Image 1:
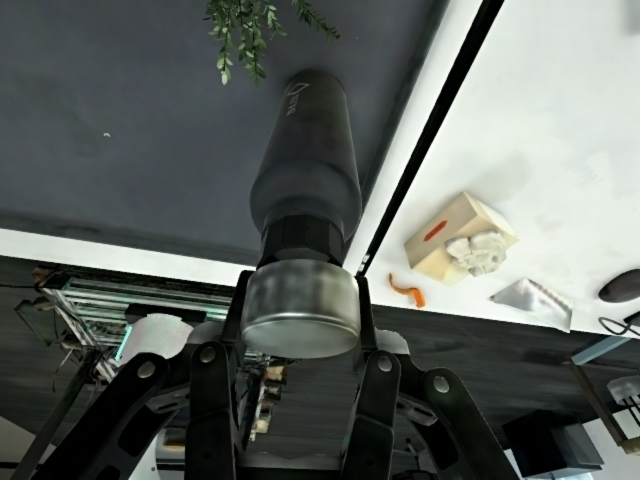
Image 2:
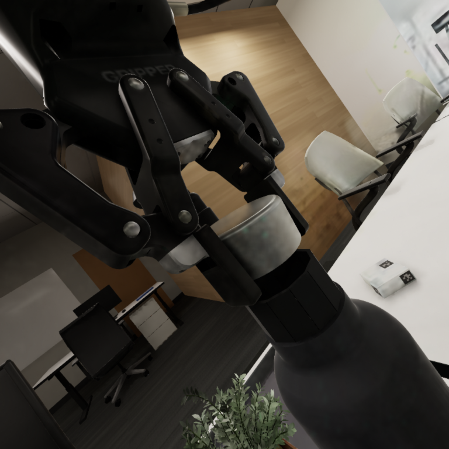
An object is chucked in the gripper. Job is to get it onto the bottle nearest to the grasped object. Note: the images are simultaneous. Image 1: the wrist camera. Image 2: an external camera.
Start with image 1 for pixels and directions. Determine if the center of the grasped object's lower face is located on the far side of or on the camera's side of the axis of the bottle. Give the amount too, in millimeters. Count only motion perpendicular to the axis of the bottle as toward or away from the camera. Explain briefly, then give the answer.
Image 1: leading end at (303, 289), bottle at (299, 275)
Image 2: leading end at (256, 255), bottle at (275, 274)
Let g be the gap along the axis, d the offset away from image 1's camera, and s the offset to the right in image 1
s ≈ 2.1 mm
In image 1 it looks 6.1 mm out along the axis: 0.77 g + 0.64 d - 0.01 s = 6.1
In image 2 it looks 13.4 mm out along the axis: 0.93 g - 0.28 d + 0.22 s = 13.4
Solving: g = 12.3 mm, d = -5.3 mm
Answer: 5.3 mm to the camera's side
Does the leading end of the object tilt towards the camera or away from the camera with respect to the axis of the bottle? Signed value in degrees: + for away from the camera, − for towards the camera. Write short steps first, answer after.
If it were straight, the object would be seen about 53° from end-on
It's seen about 62° from end-on
Its tail end leans 62 - 53 = 9° away from the camera, so its leading end points towards the camera
Answer: -9
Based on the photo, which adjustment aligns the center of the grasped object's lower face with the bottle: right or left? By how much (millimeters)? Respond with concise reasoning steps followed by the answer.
Leading end at (303, 289), bottle at (299, 275)
Gap along the axis ≈ 12.3 mm
Pushed straight on, it lands at (304, 269)
Its miss has a component of 4.2 px right
Scale that way ≈ 2.02 px/mm
Offset = 4.2 / 2.02 = 2.1 mm
Answer: 2.1 mm left
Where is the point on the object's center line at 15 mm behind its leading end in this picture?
(301, 320)
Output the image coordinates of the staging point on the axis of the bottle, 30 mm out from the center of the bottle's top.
(295, 330)
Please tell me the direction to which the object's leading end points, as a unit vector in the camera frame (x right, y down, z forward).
[0.00, -0.79, 0.62]
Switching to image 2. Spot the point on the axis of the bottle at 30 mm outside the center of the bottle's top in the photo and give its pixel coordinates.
(240, 228)
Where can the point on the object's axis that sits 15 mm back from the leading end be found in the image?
(243, 231)
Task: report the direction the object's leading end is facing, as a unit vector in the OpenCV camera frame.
[0.51, 0.85, 0.16]
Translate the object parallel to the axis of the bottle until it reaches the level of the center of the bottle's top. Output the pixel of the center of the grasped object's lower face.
(270, 273)
